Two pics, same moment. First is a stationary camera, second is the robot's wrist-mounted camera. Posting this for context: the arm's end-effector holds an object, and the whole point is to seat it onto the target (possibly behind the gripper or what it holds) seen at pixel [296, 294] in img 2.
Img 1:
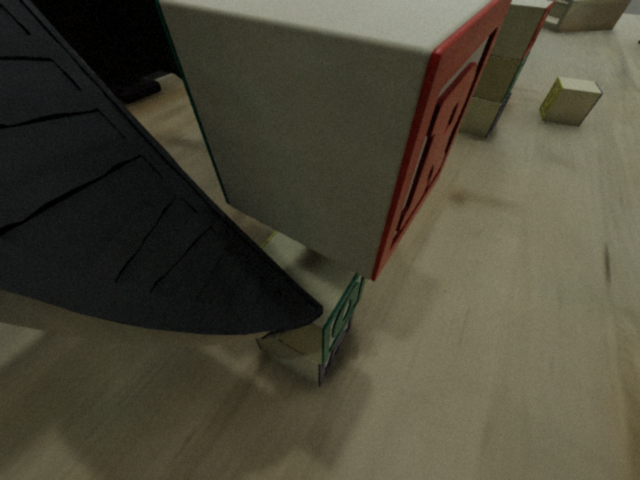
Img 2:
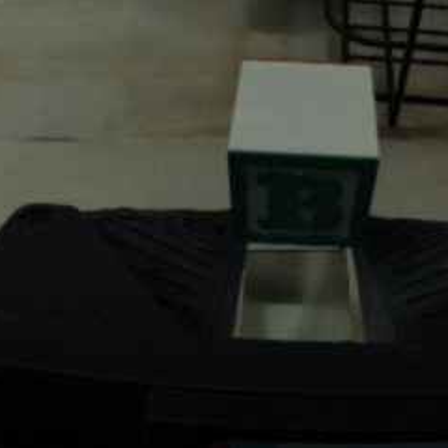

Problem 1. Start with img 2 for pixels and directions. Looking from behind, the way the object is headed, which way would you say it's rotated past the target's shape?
Clockwise.
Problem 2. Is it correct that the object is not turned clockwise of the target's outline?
No
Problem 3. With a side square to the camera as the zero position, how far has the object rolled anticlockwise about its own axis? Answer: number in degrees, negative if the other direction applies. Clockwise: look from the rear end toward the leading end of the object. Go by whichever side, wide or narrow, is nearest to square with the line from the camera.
1
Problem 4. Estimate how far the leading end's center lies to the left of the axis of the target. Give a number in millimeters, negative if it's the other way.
0
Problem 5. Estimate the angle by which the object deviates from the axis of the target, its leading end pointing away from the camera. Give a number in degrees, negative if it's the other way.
-1
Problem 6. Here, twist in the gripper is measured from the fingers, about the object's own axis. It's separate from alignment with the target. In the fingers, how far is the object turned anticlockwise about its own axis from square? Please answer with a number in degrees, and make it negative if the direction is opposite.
-1
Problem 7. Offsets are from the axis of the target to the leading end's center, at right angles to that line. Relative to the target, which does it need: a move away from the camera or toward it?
toward
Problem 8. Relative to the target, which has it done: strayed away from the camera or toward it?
away
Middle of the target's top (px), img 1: [304, 263]
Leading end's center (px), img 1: [337, 191]
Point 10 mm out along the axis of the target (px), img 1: [303, 240]
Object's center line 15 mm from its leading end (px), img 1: [342, 114]
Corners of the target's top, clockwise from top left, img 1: [290, 214], [373, 249], [324, 331], [230, 277]
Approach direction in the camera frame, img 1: [0.00, 0.65, 0.76]
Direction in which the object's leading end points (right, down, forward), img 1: [0.00, 0.63, 0.77]
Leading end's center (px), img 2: [300, 195]
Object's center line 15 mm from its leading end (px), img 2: [302, 151]
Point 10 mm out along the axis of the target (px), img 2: [296, 275]
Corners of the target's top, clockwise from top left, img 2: [244, 249], [346, 248], [354, 343], [240, 344]
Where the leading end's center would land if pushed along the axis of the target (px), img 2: [298, 265]
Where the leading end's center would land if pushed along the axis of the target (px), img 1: [332, 278]
